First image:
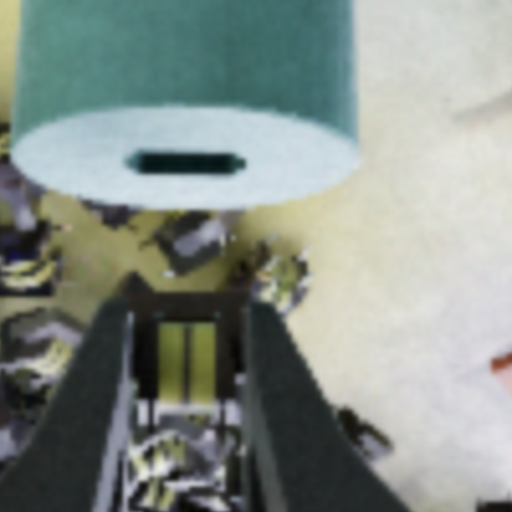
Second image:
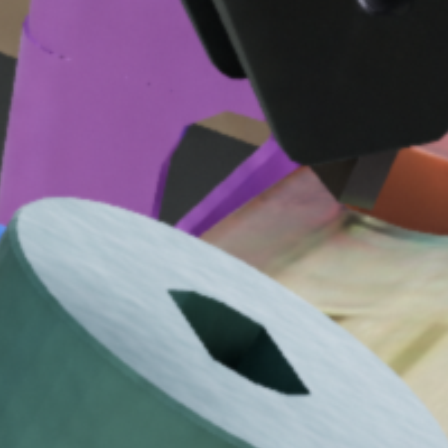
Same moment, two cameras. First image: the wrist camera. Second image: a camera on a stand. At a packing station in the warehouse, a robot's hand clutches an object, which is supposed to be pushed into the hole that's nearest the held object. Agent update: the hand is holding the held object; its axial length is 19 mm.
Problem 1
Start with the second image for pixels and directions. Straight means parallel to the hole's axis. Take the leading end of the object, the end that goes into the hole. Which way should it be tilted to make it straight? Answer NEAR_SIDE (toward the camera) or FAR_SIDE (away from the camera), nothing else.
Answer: NEAR_SIDE

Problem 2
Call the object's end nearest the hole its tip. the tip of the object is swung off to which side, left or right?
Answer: right

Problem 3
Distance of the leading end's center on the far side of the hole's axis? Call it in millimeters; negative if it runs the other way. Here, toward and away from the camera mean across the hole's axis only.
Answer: -0.5

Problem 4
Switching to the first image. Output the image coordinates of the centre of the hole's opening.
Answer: [185, 164]

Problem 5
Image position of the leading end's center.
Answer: [188, 296]

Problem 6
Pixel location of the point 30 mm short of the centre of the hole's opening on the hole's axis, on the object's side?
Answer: [179, 402]

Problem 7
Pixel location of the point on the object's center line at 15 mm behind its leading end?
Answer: [186, 418]

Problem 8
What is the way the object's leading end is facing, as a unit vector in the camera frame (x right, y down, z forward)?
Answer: [-0.01, -0.86, 0.50]

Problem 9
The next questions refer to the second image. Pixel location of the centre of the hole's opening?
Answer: [238, 341]

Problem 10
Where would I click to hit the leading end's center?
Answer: [321, 164]

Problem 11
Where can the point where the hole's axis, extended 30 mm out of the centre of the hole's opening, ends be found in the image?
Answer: [416, 55]

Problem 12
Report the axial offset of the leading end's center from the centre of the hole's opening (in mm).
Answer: 17.5 mm

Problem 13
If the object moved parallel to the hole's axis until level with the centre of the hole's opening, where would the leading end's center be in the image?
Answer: [218, 331]

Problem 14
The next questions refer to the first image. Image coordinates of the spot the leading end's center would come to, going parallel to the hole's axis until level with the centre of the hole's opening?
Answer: [191, 159]

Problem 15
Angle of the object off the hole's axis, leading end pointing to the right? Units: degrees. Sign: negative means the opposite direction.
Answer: 0
